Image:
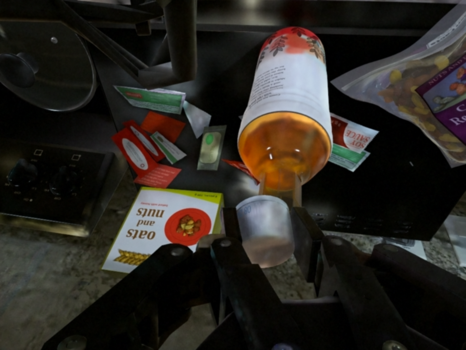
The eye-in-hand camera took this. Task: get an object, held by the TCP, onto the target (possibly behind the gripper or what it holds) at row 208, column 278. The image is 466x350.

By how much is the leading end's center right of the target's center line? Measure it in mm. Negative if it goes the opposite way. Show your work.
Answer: Leading end at (260, 214), target at (278, 208)
Gap along the axis ≈ 12.0 mm
Pushed straight on, it lands at (262, 198)
Its miss has a component of 17.1 px left
Scale that way ≈ 1.74 px/mm
Offset = 17.1 / 1.74 = 9.8 mm
=> -9.8
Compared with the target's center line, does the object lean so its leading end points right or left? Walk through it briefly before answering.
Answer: Leading end at (260, 214)
20 mm back along its center line: (264, 245)
If it were straight, that would be at (257, 245)
The difference has a component of 6.6 px right
At about 2.01 px/mm, that's 6.6 / 2.01 = 3.3 mm
Its rear end leans asin(3.3 / 20) = 9° that way, so its leading end points left
=> Left
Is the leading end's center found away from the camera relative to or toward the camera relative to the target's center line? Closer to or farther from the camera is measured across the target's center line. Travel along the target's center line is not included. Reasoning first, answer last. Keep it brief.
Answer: Leading end at (260, 214), target at (278, 208)
Gap along the axis ≈ 12.0 mm
Pushed straight on, it lands at (262, 198)
Its miss has a component of 8.6 px toward the camera
Scale that way ≈ 1.14 px/mm
Offset = 8.6 / 1.14 = 7.5 mm
=> Toward
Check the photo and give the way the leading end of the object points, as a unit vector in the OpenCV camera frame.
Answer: [-0.03, -0.68, 0.74]
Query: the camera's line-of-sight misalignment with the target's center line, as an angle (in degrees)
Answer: 50°
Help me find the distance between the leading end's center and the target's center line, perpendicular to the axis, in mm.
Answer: 12.3 mm
